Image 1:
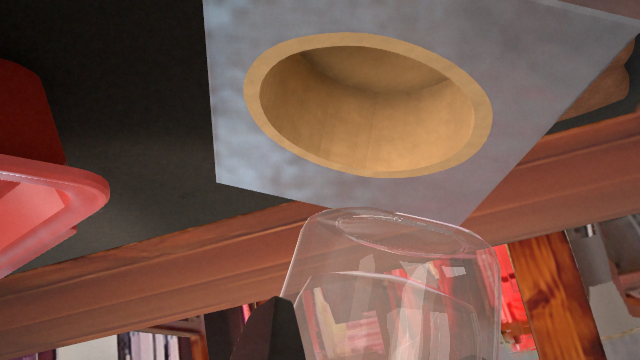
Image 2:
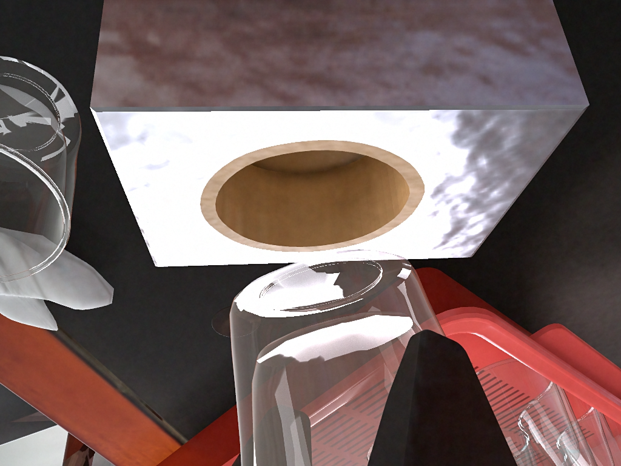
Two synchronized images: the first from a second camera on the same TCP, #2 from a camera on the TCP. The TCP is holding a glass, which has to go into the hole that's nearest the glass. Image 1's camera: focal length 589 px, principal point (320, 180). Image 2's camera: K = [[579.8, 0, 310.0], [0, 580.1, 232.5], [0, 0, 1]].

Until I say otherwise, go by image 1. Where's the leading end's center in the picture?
(401, 233)
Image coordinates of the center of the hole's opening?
(363, 117)
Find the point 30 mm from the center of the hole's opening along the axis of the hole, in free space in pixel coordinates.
(344, 223)
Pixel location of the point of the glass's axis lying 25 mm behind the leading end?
(382, 341)
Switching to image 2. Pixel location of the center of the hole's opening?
(312, 205)
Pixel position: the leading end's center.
(323, 283)
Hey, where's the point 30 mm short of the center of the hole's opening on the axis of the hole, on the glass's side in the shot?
(320, 304)
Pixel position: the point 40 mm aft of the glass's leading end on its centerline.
(363, 454)
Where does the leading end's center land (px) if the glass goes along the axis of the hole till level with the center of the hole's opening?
(315, 180)
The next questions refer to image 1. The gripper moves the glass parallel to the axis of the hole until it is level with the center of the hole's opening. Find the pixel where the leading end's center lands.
(415, 129)
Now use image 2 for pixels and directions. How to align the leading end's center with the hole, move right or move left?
Left
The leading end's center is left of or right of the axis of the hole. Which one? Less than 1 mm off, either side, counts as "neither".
Right
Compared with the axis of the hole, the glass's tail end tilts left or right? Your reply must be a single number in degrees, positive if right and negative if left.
8
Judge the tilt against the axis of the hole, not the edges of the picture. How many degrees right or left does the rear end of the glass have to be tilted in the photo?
8° left.
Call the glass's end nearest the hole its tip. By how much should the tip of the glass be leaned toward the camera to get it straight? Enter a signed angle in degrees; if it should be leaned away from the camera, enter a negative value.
-2°
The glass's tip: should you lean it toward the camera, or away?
away
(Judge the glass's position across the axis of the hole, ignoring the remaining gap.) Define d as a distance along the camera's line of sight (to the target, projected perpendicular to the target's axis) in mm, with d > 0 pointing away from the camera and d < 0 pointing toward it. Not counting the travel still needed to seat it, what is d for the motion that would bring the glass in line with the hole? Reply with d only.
14
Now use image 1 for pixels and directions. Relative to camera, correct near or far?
Near
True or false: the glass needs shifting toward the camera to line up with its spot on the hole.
True
